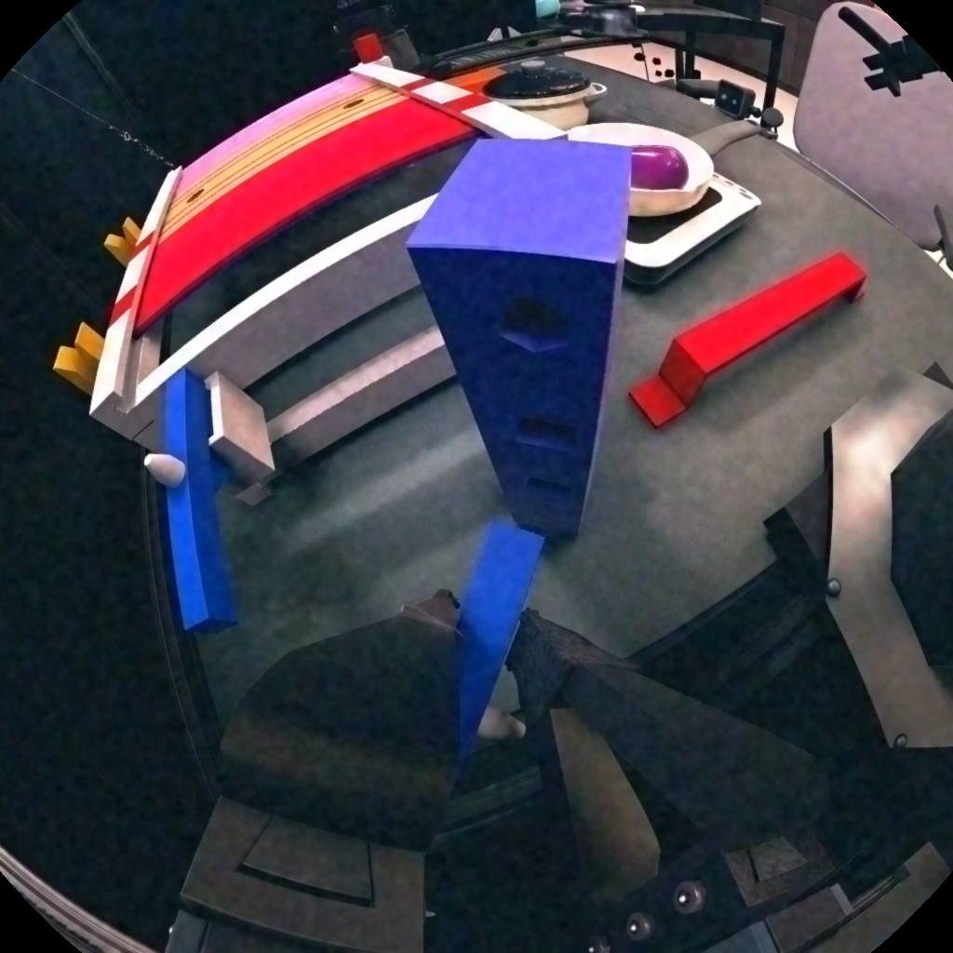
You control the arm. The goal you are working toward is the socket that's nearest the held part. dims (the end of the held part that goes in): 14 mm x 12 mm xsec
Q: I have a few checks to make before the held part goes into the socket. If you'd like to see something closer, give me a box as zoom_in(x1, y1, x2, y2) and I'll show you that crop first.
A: zoom_in(260, 390, 650, 780)
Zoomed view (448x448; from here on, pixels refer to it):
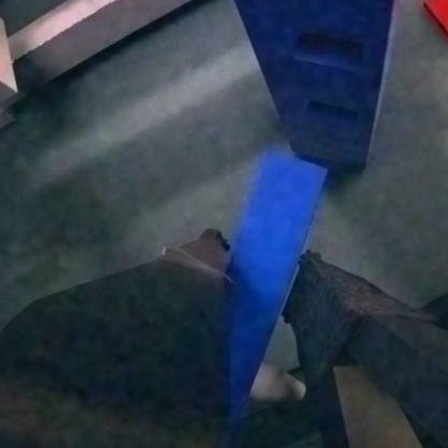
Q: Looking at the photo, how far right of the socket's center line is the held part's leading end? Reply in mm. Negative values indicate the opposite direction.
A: 0.0
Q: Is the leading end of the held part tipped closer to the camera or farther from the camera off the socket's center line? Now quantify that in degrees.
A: Closer, 6°
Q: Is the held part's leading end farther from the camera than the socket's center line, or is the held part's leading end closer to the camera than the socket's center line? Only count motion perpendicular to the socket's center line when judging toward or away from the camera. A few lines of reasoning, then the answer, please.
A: Leading end at [294, 160], socket at [325, 51]
Gap along the axis ≈ 24.1 mm
Pushed straight in, it lands at [320, 68]
Its miss has a component of 17.8 px farther from the camera
Scale that way ≈ 1.72 px/mm
Offset = 17.8 / 1.72 = 10.3 mm
Final answer: Farther
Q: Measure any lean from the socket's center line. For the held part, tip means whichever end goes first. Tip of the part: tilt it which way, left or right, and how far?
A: 2° to the left
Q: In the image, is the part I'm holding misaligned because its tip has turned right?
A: Yes
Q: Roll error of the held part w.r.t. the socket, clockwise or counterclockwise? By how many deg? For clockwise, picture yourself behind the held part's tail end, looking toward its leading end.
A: Clockwise, 19°
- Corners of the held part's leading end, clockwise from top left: [263, 152], [270, 148], [328, 169], [316, 170]
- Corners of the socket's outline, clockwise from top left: [285, 27], [363, 43], [361, 72], [292, 58]
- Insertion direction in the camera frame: [0.30, -0.91, 0.30]
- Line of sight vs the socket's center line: 65°
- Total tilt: 7°
